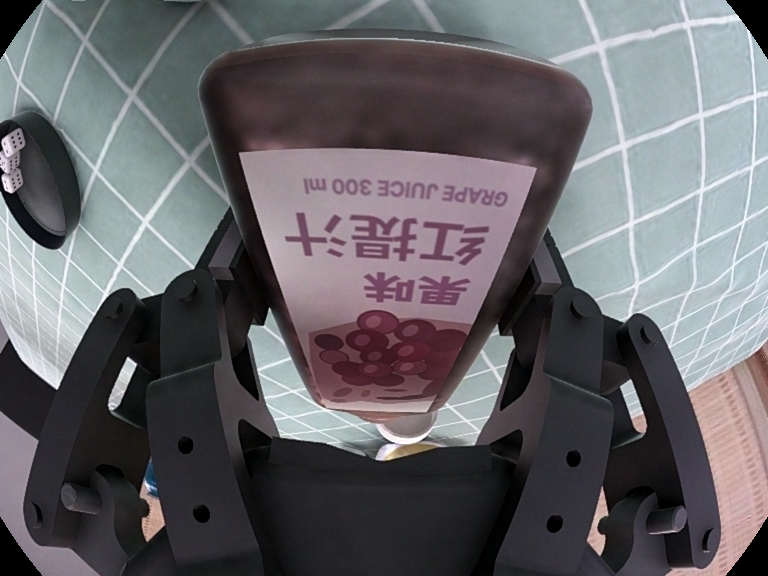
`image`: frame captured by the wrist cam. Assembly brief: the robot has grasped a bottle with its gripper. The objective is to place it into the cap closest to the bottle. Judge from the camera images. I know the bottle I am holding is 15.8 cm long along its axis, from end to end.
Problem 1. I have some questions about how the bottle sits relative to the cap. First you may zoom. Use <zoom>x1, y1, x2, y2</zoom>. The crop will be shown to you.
<zoom>180, 110, 550, 480</zoom>
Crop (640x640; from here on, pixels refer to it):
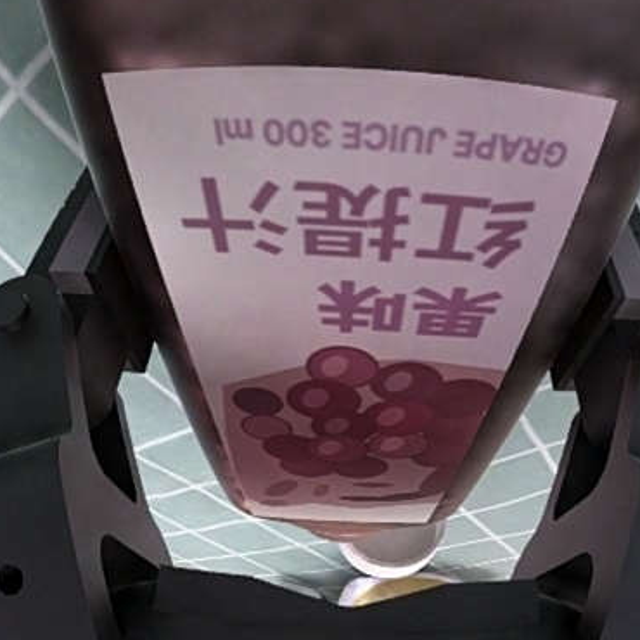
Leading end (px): x=342, y=489
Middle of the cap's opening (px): x=391, y=516
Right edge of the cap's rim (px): x=441, y=523
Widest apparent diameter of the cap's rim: 100 px
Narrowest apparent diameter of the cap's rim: 90 px
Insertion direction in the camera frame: [-0.05, 0.71, 0.70]
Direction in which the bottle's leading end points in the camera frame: [-0.03, 0.63, 0.78]
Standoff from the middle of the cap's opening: 26 mm
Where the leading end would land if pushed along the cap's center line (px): x=340, y=520

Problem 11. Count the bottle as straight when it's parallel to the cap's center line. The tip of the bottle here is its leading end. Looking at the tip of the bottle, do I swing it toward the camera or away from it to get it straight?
Toward

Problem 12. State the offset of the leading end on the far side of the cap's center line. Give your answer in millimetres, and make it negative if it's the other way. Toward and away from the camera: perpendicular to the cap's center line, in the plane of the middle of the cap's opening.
-5

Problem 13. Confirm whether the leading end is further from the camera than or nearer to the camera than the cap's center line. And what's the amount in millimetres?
5 mm nearer
